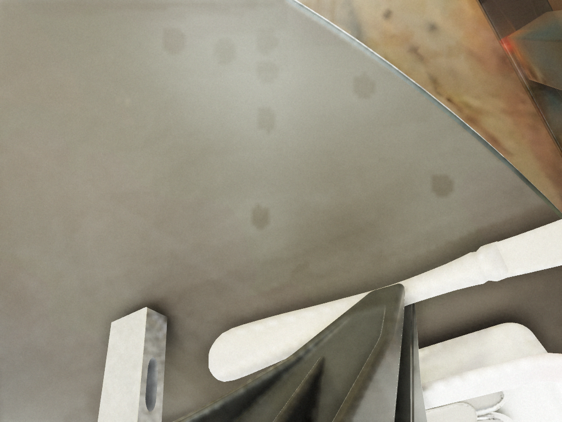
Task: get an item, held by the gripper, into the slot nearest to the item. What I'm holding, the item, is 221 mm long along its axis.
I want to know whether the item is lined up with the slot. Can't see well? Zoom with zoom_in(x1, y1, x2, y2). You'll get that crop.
zoom_in(100, 172, 350, 422)
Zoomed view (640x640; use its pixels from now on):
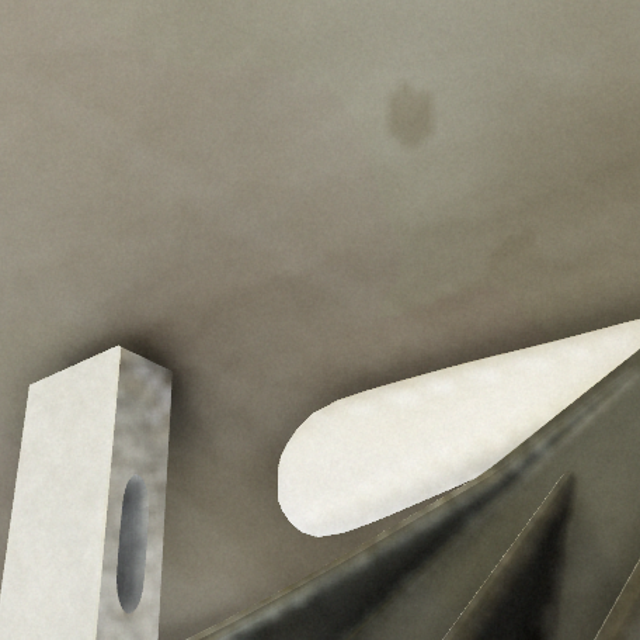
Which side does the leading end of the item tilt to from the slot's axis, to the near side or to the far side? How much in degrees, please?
2° to the far side
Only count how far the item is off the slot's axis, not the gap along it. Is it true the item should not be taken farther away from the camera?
Yes
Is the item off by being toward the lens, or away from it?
Away from the lens, 10.9 mm.
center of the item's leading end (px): (280, 485)
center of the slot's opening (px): (133, 541)
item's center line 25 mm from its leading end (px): (406, 440)
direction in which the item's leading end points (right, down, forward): [-0.83, 0.40, 0.38]
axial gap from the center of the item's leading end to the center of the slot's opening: 22.0 mm
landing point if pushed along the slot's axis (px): (176, 523)
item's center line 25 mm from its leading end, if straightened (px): (408, 438)
